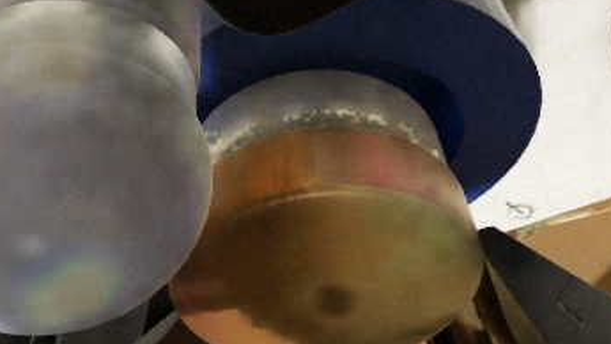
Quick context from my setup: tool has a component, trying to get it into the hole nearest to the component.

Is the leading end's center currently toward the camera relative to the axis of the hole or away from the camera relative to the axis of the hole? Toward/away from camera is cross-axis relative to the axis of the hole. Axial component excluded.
Toward

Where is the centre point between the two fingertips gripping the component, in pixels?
[338, 278]

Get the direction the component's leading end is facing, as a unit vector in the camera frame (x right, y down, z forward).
[-0.05, -0.59, 0.81]

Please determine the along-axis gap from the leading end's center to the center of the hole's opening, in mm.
6.8

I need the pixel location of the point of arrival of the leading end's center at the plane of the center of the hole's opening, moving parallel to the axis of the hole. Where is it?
[311, 145]

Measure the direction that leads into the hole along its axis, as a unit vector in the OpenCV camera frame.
[-0.10, -0.68, 0.73]

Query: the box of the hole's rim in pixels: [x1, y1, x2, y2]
[216, 60, 464, 218]

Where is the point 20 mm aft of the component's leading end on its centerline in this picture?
[320, 224]

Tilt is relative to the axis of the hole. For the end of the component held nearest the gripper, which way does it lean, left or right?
left

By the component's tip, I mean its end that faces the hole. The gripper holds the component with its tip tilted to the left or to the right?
The tip is tilted to the right.

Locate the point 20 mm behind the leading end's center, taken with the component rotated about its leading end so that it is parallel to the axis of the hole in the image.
[324, 229]

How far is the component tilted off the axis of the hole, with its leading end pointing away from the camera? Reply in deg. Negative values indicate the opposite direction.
7

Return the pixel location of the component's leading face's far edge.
[328, 240]

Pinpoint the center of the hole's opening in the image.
[341, 149]

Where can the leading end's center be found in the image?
[314, 164]

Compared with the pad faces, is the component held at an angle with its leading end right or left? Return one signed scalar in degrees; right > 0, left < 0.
-1
